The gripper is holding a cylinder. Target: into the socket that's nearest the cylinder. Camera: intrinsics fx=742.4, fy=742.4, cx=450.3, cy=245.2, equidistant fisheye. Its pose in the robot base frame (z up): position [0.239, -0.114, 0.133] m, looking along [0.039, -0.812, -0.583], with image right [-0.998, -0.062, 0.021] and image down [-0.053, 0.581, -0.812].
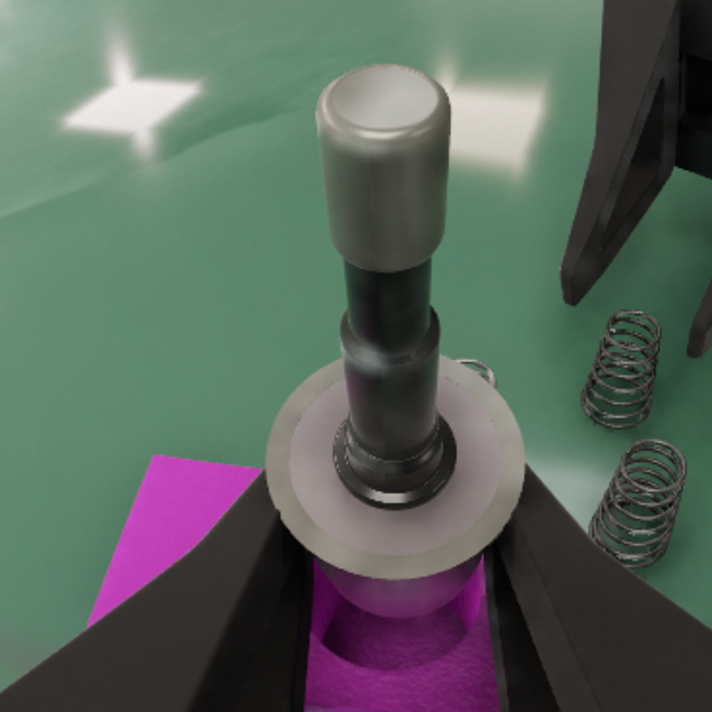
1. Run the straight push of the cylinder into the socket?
Not yet. Tilt the cylinder's tail end 12° to the far side, pivoting on its leading end. Move the cylinder 2.0 mm left and 2.4 mm to the near side. Then push it straight in.
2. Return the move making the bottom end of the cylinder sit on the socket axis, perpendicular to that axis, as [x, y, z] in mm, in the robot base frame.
[1.6, 2.7, 0.0]
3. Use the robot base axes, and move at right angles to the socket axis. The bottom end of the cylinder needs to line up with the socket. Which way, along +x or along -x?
+x
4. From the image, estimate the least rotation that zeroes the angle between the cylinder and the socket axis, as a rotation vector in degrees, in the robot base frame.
[12, 2, 0]
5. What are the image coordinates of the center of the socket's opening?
(390, 589)
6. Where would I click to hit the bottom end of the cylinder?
(399, 544)
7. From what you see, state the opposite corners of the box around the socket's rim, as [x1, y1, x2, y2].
[300, 516, 480, 670]
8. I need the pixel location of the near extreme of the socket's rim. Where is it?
(396, 670)
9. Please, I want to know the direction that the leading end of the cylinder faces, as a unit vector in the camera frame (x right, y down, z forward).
[-0.04, 0.67, 0.74]
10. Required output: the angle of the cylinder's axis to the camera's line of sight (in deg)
19°
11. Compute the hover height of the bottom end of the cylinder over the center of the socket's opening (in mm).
10.6 mm
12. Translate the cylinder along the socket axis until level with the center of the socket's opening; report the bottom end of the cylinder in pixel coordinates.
(401, 576)
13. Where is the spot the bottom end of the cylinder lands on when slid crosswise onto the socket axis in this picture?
(387, 557)
